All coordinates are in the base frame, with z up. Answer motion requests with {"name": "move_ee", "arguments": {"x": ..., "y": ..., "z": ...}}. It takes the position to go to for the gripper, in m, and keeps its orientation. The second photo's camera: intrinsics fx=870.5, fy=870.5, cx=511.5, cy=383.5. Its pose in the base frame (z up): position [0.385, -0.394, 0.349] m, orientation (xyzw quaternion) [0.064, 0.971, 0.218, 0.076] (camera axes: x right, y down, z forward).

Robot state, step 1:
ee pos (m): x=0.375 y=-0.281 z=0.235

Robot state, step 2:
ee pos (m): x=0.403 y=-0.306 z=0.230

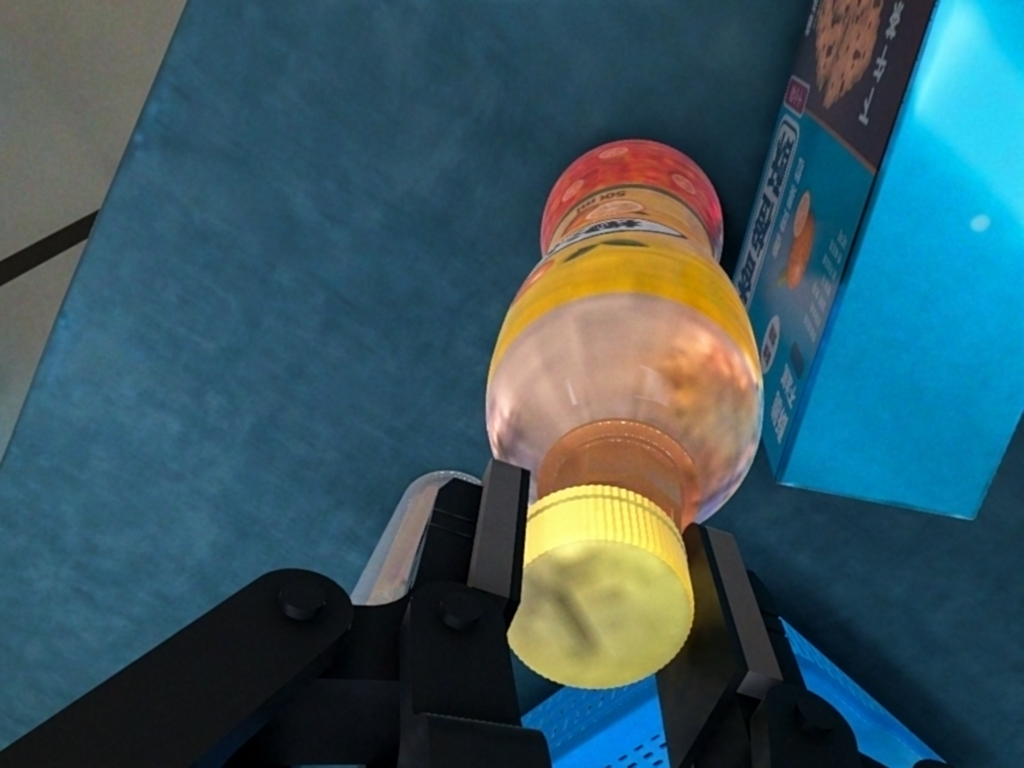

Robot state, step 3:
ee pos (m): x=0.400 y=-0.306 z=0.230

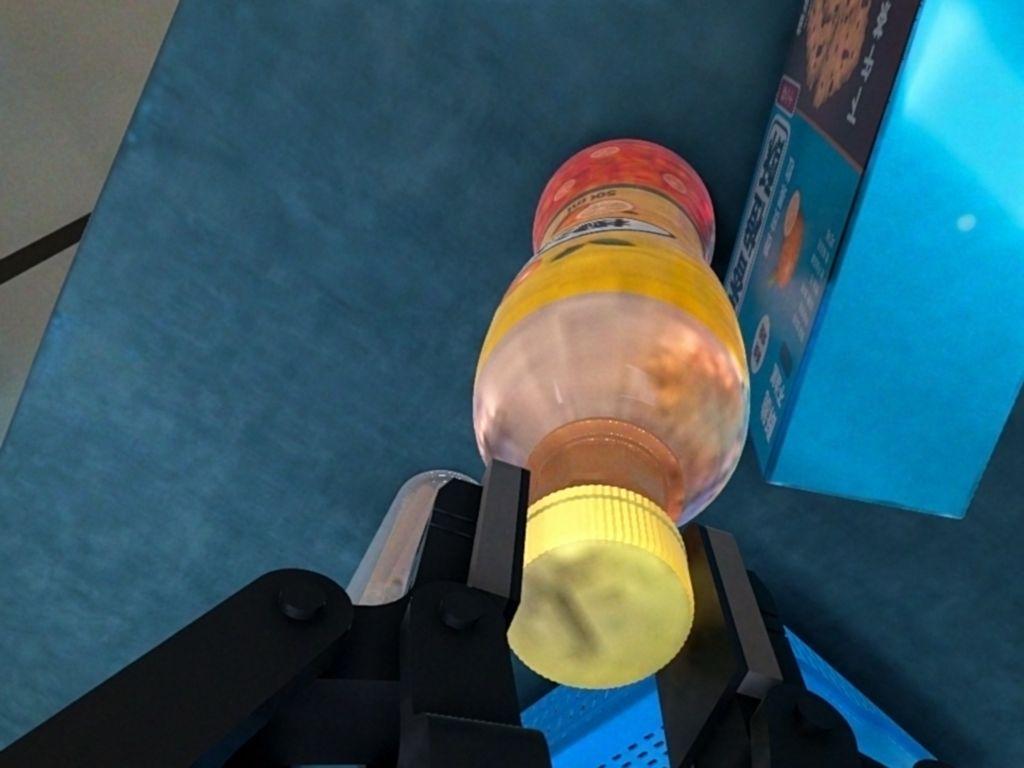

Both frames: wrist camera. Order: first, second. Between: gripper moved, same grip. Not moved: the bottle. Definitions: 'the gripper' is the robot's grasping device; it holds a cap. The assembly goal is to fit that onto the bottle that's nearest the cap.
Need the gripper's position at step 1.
x=0.375 y=-0.281 z=0.235
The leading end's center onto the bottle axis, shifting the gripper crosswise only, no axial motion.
{"name": "move_ee", "arguments": {"x": 0.400, "y": -0.302, "z": 0.230}}
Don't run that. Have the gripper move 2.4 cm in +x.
{"name": "move_ee", "arguments": {"x": 0.424, "y": -0.306, "z": 0.230}}
